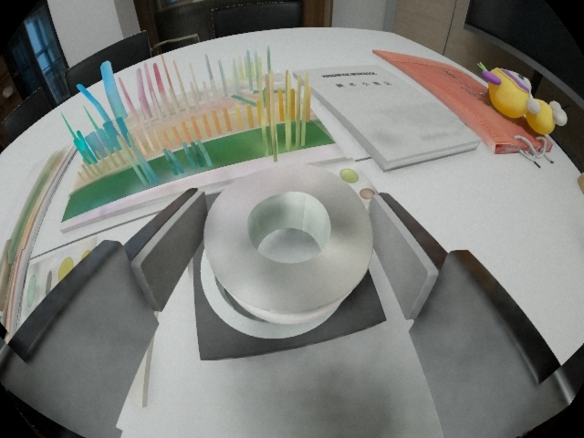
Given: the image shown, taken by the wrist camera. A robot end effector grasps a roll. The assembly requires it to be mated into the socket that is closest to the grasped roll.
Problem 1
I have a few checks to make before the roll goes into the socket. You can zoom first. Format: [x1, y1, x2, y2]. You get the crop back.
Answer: [180, 128, 490, 438]
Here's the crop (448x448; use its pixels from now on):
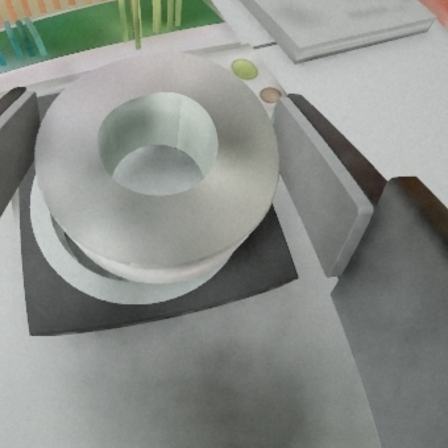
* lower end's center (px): [158, 185]
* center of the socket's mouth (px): [136, 192]
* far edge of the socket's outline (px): [127, 119]
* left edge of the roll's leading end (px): [60, 195]
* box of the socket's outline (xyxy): [49, 118, 225, 281]
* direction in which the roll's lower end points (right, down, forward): [-0.01, 0.55, 0.84]
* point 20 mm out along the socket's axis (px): [130, 167]
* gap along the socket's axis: 11.8 mm
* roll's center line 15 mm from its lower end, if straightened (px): [156, 163]
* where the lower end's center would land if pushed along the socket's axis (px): [158, 198]
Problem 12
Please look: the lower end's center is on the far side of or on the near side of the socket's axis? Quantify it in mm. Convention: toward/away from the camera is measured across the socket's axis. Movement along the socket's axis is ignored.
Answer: 3.7 mm to the near side
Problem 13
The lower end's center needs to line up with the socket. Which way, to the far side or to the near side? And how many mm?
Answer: 3.7 mm to the far side
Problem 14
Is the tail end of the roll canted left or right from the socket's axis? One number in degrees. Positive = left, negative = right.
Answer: -1
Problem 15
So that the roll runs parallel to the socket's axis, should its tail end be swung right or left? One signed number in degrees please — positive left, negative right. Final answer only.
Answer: 1
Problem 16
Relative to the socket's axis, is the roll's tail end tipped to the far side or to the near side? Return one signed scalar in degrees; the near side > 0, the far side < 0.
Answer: 1
